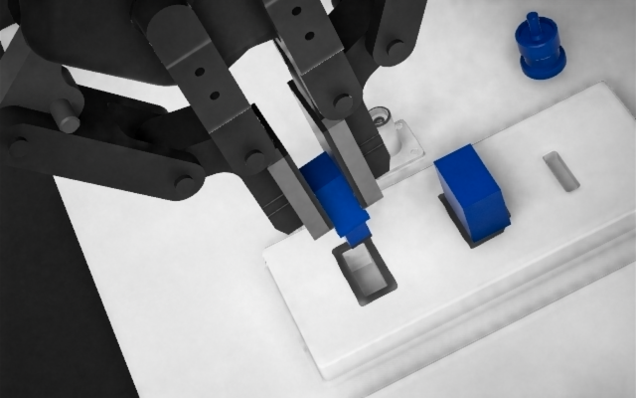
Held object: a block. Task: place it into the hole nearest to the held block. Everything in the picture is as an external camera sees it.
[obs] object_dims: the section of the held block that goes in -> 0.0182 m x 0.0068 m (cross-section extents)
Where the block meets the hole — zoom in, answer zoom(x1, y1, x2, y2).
zoom(280, 100, 520, 340)
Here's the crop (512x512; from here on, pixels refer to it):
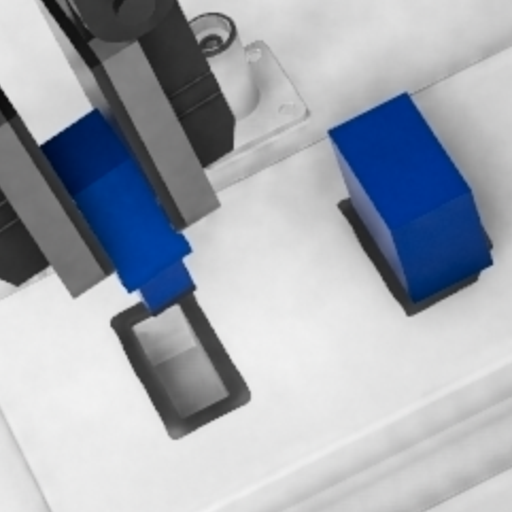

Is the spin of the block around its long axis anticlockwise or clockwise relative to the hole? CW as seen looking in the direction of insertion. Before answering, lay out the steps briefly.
Across its bottom, its midline runs from (120, 271) to (162, 242)
Matched to the hole, that would run from (119, 269) to (164, 244)
So it's rolled about 7° anticlockwise
So: Anticlockwise

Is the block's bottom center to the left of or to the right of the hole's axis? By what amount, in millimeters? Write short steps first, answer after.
Bottom at (141, 257), hole at (179, 358)
Gap along the axis ≈ 23.2 mm
Pushed straight in, it lands at (185, 361)
Its miss has a component of 4.8 px to the right
Scale that way ≈ 7.36 px/mm
Offset = 4.8 / 7.36 = 0.7 mm
So: 0.7 mm right

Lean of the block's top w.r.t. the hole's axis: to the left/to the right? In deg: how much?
3° left

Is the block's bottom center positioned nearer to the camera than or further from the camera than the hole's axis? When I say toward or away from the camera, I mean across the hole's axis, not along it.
Nearer

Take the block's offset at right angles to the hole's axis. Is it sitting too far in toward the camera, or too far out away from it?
Too far in toward the camera
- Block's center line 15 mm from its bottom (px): (109, 197)
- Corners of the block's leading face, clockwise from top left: (86, 226), (129, 197), (197, 288), (154, 318)
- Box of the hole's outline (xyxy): [128, 298, 231, 420]
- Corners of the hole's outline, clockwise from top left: (128, 322), (177, 298), (231, 395), (181, 420)
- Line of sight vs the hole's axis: 40°
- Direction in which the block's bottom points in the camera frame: [0.29, 0.52, 0.81]
